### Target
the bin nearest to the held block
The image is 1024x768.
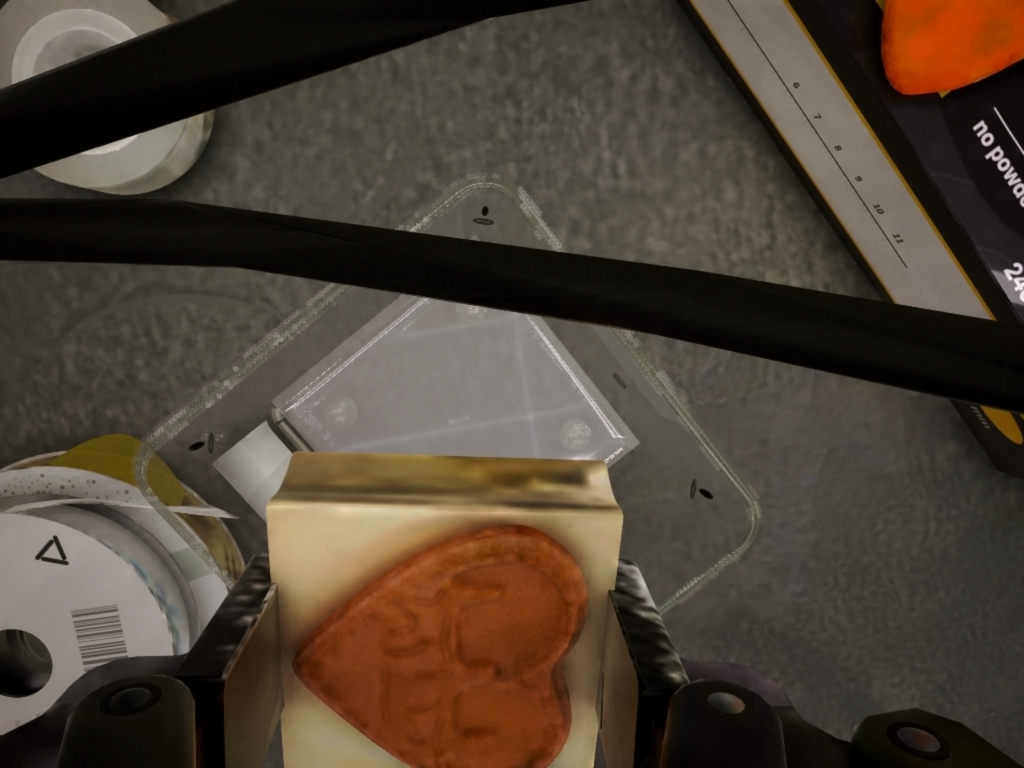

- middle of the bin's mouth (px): (457, 498)
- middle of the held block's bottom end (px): (447, 585)
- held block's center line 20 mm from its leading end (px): (442, 666)
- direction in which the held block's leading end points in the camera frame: [-0.04, -0.36, 0.93]

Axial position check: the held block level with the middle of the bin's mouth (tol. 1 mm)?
no
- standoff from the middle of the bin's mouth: 29.6 mm
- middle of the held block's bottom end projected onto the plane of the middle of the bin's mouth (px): (451, 528)
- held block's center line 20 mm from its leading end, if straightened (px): (444, 641)

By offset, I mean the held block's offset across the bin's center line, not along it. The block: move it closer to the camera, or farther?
Closer

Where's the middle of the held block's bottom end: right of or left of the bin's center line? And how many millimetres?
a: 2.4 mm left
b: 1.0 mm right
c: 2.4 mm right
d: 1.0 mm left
d

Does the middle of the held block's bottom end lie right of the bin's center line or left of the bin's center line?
left

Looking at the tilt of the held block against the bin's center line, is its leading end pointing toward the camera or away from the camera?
toward

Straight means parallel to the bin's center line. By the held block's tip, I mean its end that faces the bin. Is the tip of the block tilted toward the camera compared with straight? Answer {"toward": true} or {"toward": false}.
{"toward": true}

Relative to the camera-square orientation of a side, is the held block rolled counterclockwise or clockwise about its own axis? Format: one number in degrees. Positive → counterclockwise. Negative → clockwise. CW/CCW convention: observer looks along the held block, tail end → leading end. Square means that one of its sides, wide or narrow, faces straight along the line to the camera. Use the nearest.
2
